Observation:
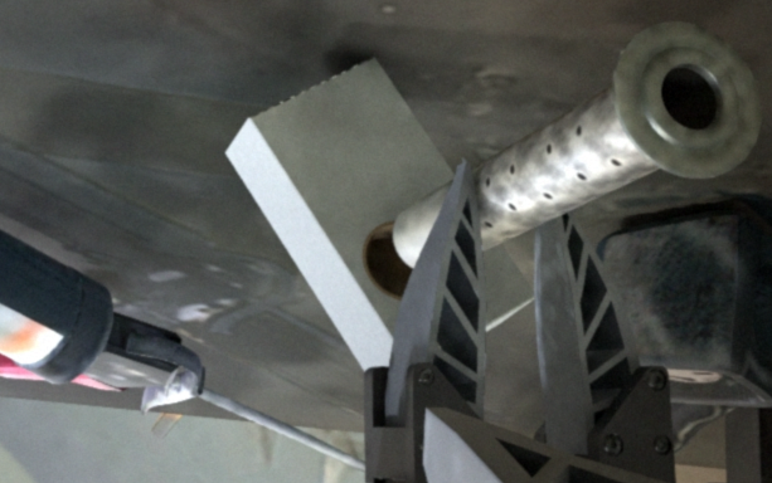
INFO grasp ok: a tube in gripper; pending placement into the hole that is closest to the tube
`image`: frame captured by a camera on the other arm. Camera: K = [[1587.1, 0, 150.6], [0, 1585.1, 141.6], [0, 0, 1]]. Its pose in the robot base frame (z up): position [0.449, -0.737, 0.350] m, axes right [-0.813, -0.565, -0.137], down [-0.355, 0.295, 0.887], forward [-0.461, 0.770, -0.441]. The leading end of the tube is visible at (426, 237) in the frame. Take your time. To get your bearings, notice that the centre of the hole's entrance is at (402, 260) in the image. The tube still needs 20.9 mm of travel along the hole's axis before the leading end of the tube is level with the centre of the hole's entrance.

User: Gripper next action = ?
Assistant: Tilt the tube's rear end 8° up in the image, pivoting on its leading end. Then guide it straight in.
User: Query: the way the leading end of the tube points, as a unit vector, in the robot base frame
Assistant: [-0.33, 0.93, -0.14]
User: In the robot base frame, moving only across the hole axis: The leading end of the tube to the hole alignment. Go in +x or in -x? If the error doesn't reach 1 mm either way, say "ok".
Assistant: ok
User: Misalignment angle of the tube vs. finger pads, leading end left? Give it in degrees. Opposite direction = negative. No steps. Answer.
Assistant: 0
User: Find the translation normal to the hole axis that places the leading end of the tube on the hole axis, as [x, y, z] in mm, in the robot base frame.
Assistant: [-0.1, 0.0, 0.3]
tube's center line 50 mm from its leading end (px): (496, 200)
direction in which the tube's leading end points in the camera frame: [-0.24, 0.27, 0.93]
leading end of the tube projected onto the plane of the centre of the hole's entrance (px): (402, 259)
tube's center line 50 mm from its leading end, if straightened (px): (492, 176)
